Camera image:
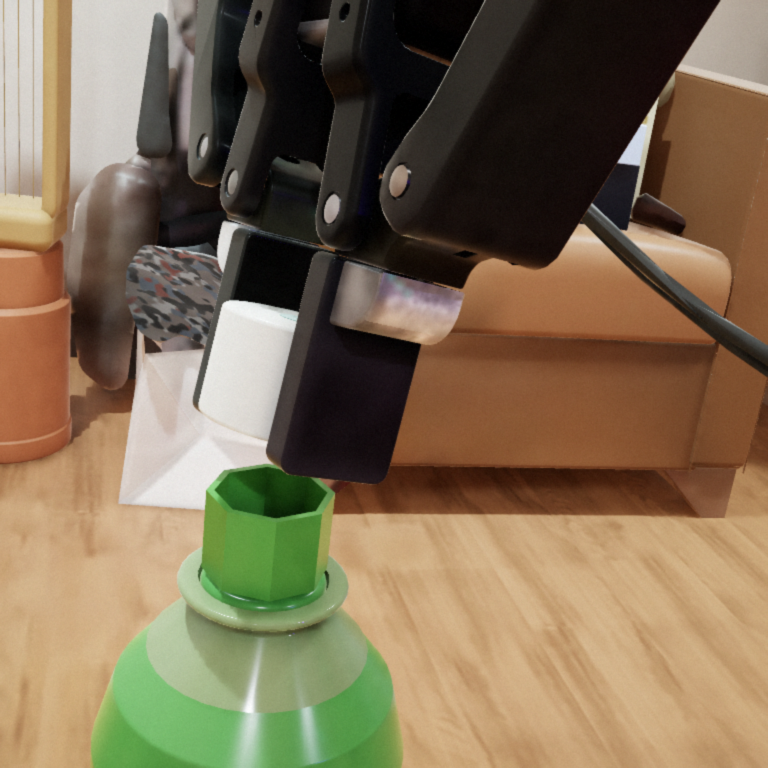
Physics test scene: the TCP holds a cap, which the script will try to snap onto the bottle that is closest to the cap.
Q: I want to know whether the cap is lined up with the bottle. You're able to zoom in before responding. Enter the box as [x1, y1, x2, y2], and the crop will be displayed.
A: [160, 400, 410, 650]
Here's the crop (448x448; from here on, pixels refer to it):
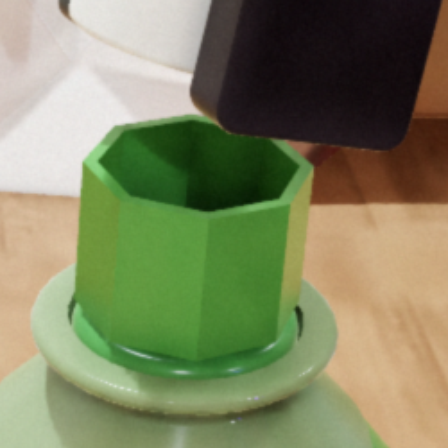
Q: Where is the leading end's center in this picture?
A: (208, 47)
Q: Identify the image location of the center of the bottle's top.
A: (199, 163)
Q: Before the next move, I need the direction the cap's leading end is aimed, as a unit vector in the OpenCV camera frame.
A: [-0.26, 0.96, 0.14]
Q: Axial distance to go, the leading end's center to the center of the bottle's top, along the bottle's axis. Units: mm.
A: 13.8 mm
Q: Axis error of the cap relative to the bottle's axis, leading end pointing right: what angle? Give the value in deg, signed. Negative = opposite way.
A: -9
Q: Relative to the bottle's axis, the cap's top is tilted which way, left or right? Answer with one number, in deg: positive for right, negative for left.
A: 9
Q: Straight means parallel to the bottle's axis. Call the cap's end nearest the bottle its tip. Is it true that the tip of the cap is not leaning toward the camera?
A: No
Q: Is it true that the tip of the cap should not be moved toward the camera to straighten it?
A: Yes
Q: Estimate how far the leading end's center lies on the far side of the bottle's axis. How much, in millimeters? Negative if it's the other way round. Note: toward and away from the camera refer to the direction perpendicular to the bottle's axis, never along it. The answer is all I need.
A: -0.6
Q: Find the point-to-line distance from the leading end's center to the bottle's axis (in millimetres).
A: 0.6 mm
